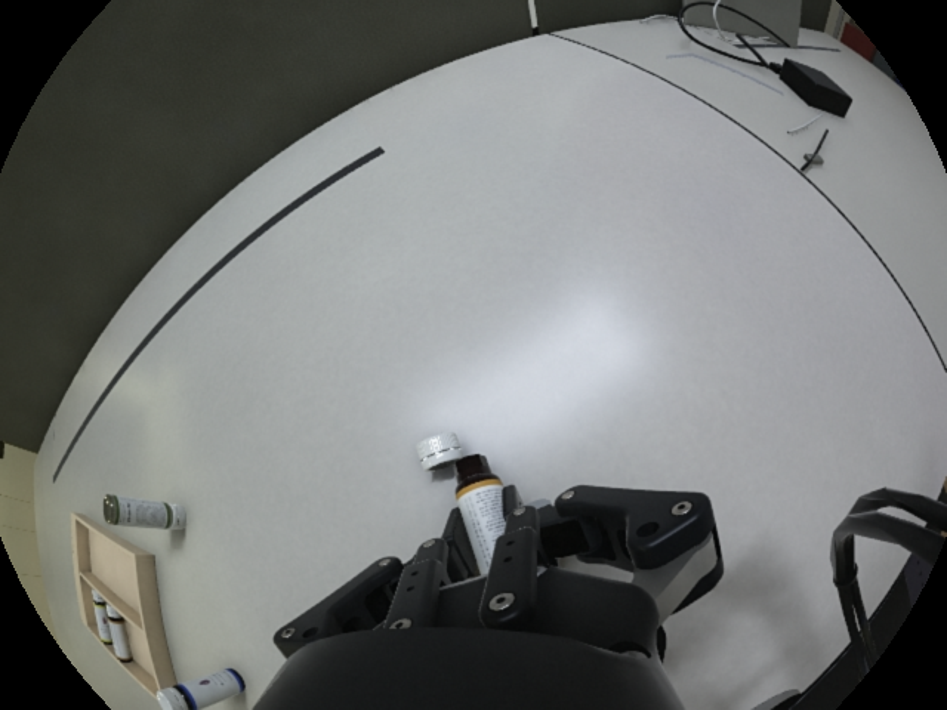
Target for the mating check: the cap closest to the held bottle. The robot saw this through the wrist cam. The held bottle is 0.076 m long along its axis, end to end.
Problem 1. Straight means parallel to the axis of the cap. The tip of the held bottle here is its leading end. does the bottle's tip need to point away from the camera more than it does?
no
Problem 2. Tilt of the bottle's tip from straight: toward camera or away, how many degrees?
Away, 16.6°
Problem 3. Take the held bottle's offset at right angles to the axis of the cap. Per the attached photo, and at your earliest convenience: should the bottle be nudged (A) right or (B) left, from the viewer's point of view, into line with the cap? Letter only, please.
B
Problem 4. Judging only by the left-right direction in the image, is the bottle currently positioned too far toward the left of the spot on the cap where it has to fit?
No
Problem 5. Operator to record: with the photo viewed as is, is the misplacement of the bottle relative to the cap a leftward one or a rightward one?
Rightward
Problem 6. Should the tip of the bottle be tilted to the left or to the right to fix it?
The tip should be tilted to the left.
